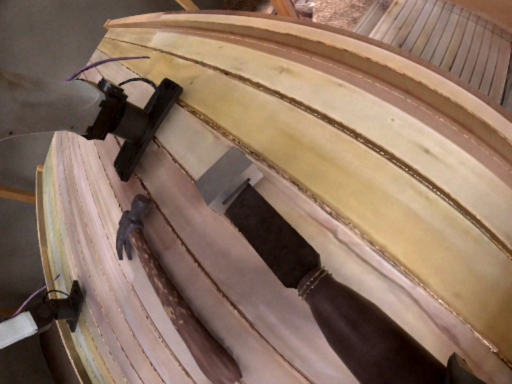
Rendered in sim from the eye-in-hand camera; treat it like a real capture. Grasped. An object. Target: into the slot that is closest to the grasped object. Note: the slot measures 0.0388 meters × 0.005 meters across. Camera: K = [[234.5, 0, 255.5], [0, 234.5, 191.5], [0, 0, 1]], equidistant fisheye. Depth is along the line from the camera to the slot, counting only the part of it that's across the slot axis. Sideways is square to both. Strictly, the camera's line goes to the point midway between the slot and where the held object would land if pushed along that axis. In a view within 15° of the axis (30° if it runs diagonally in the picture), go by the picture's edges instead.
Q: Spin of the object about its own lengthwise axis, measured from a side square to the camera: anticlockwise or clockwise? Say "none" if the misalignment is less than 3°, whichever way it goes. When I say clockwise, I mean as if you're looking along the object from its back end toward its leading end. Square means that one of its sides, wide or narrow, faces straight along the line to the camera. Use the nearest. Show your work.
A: Across its leading end, its midline runs from (225, 211) to (248, 182)
Square to the camera, that would run from (222, 209) to (250, 185)
So it's rolled about 13° anticlockwise
So: Anticlockwise
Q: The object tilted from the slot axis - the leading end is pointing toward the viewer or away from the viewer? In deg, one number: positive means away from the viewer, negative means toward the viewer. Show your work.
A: If it were straight, the object would be seen about 41° from end-on
It's seen about 41° from end-on
Its back end leans 41 - 41 = 0°
So: 0
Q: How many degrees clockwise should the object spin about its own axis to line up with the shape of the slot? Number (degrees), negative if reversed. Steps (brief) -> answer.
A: Across its leading end, its midline runs from (225, 211) to (248, 182)
Matched to the slot, that would run from (223, 210) to (250, 184)
So it's rolled about 9° anticlockwise
So: 9
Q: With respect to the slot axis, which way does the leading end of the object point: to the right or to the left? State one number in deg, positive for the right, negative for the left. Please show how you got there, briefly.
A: Leading end at (236, 197)
50 mm back along its center line: (262, 226)
If it were straight, that would be at (261, 227)
The difference has a component of 1.2 px to the right
At about 1.18 px/mm, that's 1.2 / 1.18 = 1.0 mm
Its back end leans asin(1.0 / 50) = 1° that way, so its leading end points to the left
So: -1
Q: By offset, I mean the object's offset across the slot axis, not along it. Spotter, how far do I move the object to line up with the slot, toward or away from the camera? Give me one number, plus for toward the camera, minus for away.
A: +2.7 mm
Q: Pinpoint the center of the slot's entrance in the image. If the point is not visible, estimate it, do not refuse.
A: (236, 191)
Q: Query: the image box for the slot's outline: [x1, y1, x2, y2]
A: [221, 176, 251, 205]
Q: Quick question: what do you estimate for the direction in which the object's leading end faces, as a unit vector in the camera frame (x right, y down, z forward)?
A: [-0.49, -0.47, 0.73]
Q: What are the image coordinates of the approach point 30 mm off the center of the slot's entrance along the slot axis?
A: (250, 207)
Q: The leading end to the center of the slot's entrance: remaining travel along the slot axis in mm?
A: 4.1 mm
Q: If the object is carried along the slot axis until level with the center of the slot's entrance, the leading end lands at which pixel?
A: (235, 195)
